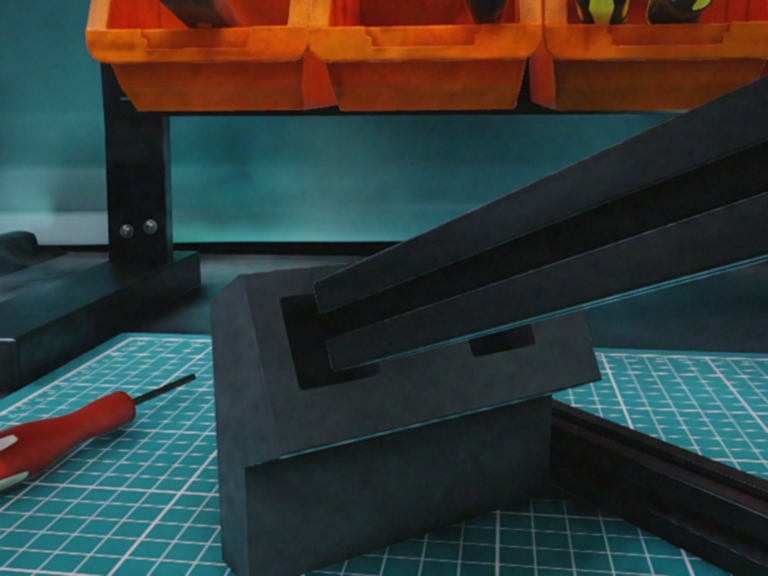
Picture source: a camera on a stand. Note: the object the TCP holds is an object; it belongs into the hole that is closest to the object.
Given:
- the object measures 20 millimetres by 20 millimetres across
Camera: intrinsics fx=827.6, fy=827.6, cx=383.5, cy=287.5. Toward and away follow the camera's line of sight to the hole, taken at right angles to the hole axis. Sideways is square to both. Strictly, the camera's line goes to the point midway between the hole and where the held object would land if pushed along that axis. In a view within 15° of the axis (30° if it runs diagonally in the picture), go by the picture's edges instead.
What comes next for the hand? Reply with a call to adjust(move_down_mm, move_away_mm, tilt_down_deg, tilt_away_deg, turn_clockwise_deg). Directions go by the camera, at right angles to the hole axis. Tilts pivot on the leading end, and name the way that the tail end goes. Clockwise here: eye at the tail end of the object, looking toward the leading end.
adjust(0.2, 0.0, -5, -2, 2)
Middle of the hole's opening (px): (331, 336)
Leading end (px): (360, 320)
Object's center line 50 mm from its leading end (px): (514, 265)
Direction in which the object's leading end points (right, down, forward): [-0.56, 0.22, 0.80]
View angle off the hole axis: 29 deg
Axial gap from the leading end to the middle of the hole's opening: 15.1 mm
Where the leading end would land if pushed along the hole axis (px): (330, 336)
